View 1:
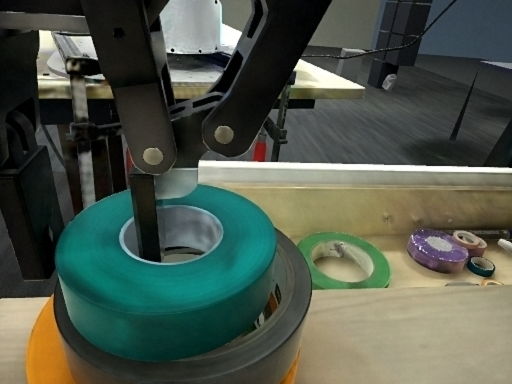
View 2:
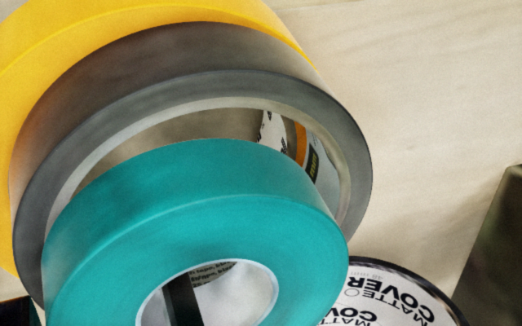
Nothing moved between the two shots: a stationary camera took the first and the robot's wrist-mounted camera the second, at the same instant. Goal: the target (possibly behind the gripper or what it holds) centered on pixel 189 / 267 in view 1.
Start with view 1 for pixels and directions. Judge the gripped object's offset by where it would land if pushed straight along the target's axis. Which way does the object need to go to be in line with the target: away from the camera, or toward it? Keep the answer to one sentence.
It needs to go away from the camera.
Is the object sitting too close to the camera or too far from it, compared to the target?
Too close
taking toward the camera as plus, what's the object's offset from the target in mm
+4.4 mm
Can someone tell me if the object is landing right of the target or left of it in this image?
It's landing left of it.
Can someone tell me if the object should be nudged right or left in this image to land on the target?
It should be nudged right.
